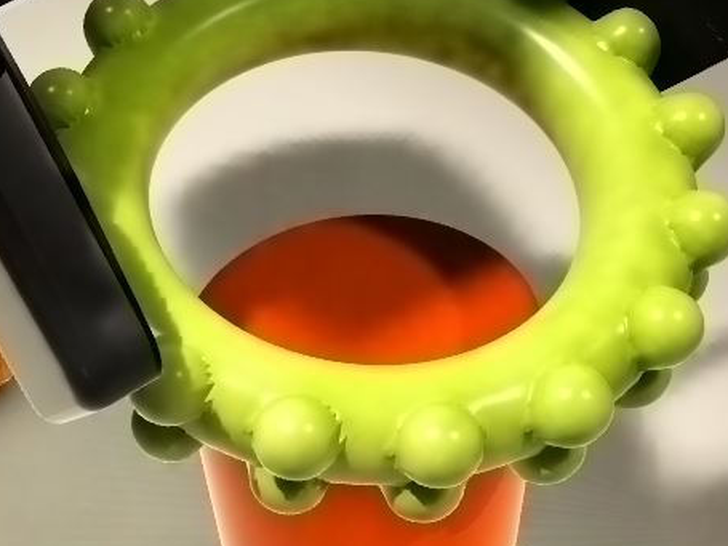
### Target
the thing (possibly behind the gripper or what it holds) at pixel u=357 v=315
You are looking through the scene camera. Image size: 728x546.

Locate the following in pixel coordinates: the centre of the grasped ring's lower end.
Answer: (353, 240)

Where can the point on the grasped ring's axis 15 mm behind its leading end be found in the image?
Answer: (373, 133)

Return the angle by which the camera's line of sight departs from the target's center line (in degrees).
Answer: 47.7 degrees

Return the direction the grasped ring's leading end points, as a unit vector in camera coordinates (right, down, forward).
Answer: [0.01, 0.43, 0.90]

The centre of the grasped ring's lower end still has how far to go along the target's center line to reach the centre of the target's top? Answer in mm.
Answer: 10 mm

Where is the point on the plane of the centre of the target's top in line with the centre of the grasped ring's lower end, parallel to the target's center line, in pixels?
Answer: (356, 314)

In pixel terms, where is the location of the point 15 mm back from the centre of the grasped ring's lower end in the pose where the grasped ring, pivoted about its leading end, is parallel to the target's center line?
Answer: (348, 111)

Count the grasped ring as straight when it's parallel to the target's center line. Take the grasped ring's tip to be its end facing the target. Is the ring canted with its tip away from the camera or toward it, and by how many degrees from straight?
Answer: Tip away from the camera, 12.1°

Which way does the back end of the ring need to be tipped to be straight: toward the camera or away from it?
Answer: The back end needs to be tipped away from the camera.
